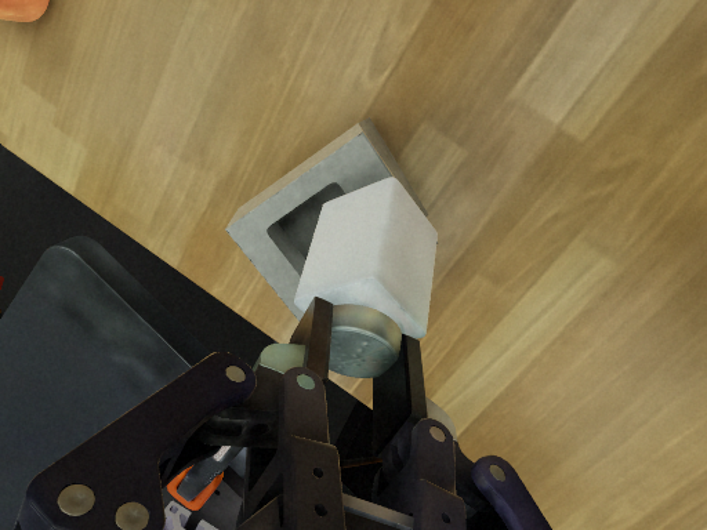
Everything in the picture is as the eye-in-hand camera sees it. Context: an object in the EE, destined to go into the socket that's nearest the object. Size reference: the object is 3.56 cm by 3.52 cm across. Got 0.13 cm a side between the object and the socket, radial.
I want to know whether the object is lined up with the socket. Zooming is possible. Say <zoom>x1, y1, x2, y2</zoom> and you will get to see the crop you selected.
<zoom>180, 0, 610, 430</zoom>
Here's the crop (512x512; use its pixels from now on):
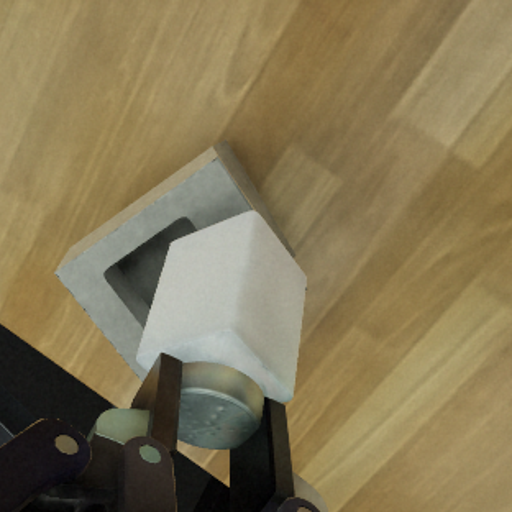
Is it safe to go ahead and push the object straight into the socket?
No. Tilt the object's rear end 12.1 degrees to the right and 30.6 degrees toward the top of the picture, pivoting on its leading end. Turn it 2.3 degrees anticlockwise, as seen from its rear end. Shift the object 23 mm to the left and 14 mm toward the bottom of the picture. Then slide it straight in.
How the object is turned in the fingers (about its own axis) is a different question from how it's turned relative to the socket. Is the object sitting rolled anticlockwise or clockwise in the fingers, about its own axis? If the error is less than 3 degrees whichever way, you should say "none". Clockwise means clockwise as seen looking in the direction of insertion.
Clockwise
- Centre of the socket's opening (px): (173,285)
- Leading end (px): (239,259)
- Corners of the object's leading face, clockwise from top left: (167,240), (256,205), (310,277), (225,304)
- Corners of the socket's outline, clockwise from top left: (100,273), (185,213), (245,297), (162,353)
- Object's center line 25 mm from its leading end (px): (227,314)
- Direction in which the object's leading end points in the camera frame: [0.18, -0.75, 0.63]
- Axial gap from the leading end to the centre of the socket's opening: 15 mm
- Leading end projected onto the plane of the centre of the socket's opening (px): (235,248)
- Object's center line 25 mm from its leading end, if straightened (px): (246,279)
